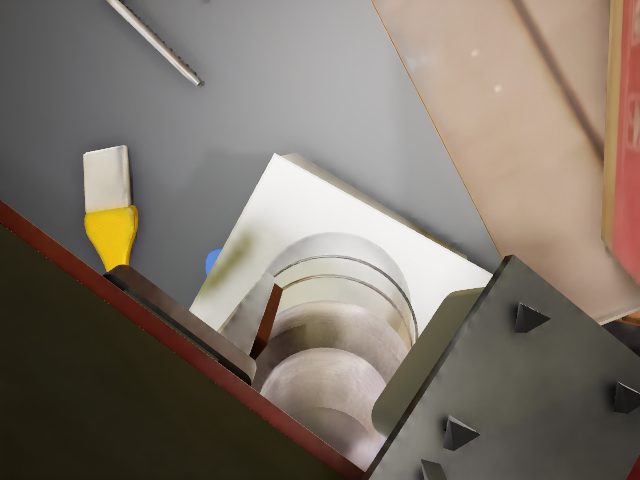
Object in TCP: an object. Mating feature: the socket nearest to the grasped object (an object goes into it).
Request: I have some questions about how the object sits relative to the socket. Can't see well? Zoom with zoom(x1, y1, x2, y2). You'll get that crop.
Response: zoom(190, 140, 530, 480)
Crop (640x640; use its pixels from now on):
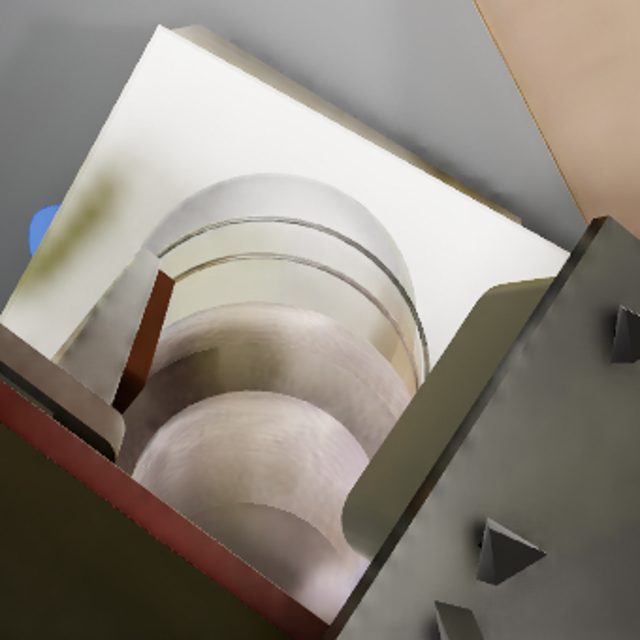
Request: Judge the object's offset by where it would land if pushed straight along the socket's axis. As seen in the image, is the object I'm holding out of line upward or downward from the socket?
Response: downward
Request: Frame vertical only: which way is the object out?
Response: Toward the bottom
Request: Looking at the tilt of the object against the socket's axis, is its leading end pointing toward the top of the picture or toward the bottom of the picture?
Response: Up
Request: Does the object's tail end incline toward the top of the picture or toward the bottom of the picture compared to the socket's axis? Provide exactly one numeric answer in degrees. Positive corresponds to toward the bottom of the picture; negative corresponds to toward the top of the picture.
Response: 7.8
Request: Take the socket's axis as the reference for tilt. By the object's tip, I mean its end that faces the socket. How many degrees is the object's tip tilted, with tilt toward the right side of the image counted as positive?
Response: 6.2°
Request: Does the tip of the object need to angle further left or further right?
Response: Further left
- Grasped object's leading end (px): [265, 371]
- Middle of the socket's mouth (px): [269, 321]
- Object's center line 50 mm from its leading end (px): [253, 522]
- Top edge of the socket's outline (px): [269, 172]
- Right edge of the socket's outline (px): [417, 319]
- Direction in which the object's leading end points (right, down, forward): [0.05, -0.22, 0.97]
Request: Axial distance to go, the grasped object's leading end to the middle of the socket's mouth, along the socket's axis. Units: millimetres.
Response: Hard to tell from nearly end-on: about 16 to 39 mm. A look from the side would help.
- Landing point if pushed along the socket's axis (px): [255, 340]
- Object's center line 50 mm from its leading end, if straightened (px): [298, 469]
